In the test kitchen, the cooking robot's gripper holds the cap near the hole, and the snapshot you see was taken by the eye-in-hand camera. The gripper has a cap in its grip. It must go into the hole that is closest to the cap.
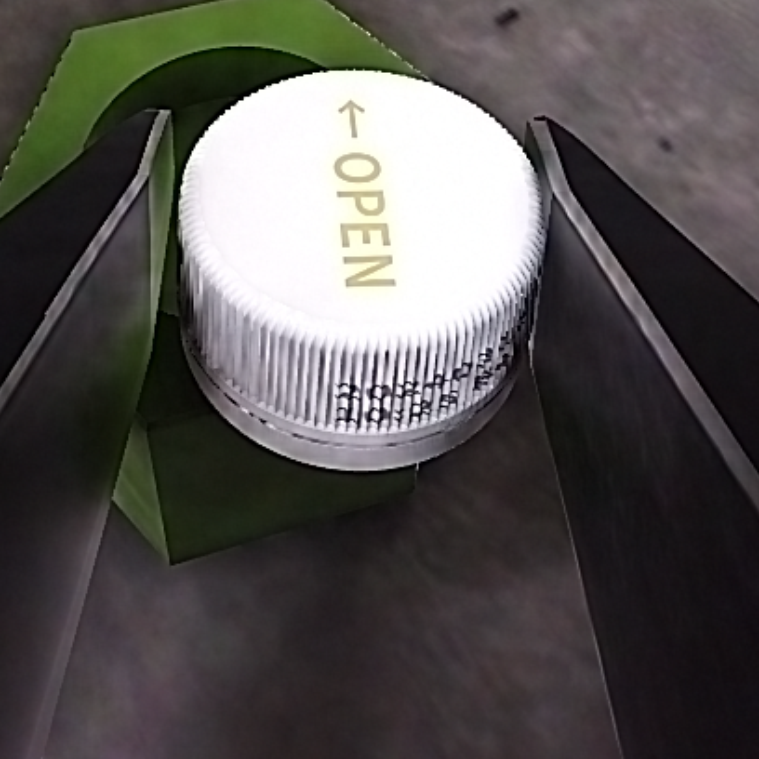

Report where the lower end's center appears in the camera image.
(353, 312)

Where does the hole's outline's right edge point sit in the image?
(392, 168)

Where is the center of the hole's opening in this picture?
(235, 172)

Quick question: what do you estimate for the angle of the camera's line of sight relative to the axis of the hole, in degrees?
33

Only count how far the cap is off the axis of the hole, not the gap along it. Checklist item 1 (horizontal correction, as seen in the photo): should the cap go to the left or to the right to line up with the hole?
Left

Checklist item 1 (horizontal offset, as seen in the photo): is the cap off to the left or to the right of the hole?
Right

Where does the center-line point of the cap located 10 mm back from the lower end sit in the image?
(360, 231)

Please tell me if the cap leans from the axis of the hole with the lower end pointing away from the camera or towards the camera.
towards

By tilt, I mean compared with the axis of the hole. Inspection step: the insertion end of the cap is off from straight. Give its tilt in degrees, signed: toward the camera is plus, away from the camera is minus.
11°

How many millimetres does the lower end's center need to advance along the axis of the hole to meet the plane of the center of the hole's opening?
5.7 mm

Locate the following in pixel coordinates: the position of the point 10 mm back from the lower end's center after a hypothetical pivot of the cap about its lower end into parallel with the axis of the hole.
(356, 251)

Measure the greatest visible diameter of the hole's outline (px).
319

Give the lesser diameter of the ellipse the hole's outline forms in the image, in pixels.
274

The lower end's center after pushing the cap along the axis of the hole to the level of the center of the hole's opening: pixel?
(351, 343)

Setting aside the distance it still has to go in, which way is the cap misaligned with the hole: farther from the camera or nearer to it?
Nearer

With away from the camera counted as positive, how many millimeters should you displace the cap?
17.9 mm
